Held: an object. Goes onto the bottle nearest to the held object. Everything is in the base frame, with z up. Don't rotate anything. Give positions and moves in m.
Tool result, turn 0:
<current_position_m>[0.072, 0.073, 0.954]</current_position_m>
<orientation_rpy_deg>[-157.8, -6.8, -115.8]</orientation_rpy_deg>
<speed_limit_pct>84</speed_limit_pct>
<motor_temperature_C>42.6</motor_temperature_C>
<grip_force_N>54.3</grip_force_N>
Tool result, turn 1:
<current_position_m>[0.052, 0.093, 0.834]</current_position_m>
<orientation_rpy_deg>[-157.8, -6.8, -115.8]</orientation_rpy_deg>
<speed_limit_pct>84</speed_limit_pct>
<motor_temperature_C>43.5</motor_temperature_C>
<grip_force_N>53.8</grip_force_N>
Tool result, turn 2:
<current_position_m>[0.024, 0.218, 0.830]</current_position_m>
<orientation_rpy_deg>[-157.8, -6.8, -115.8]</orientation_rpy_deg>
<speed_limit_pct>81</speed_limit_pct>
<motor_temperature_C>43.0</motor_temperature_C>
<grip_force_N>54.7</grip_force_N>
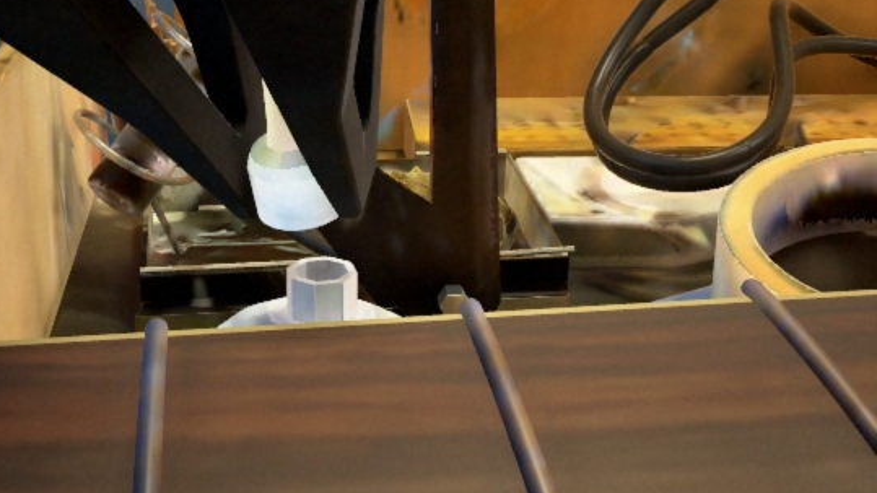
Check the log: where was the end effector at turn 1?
[0.052, 0.093, 0.834]
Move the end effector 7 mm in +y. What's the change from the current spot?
[0.000, 0.007, 0.000]
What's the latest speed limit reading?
81%
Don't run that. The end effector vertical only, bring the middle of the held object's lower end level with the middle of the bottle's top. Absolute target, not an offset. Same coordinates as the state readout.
[0.024, 0.218, 0.817]
